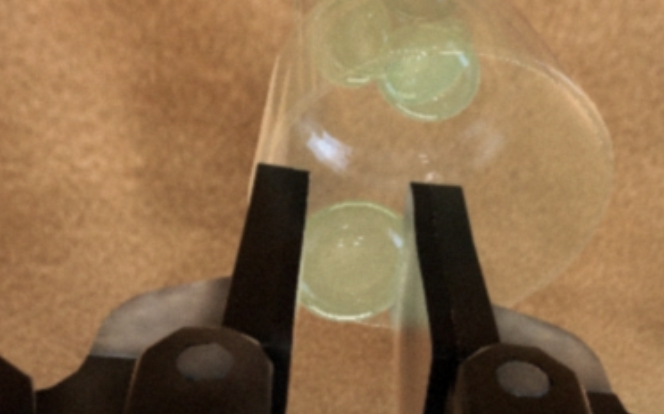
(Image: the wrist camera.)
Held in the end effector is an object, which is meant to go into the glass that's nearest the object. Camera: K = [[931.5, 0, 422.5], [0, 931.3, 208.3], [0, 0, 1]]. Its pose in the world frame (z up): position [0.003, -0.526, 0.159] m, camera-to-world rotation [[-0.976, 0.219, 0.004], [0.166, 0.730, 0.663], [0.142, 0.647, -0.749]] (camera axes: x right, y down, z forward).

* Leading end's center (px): (350, 248)
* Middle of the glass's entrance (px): (435, 205)
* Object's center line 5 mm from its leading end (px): (352, 268)
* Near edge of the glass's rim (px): (415, 58)
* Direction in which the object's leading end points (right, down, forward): [-0.12, -0.50, 0.86]
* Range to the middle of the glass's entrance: 13.1 cm
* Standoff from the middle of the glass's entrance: 3.0 mm
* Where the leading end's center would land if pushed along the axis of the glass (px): (348, 234)
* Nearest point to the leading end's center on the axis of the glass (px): (438, 218)

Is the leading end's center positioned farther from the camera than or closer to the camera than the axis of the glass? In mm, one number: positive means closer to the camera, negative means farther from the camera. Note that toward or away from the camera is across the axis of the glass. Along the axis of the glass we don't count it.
-2.6

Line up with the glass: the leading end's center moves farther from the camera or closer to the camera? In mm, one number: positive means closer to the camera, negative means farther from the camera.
+2.6

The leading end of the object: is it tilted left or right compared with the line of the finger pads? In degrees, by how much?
Left, 3.2°

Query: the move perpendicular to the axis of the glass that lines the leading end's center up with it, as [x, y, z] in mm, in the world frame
[-12.9, -1.8, 0.0]

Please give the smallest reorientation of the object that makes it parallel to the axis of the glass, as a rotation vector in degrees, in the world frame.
[-11, 1, 0]

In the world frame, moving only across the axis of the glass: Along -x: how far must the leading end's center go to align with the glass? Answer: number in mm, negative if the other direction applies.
+12.9

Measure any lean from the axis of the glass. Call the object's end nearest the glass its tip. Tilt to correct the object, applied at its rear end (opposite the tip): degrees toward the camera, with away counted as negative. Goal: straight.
-10.8°

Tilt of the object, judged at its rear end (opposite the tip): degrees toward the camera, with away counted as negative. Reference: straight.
10.8°
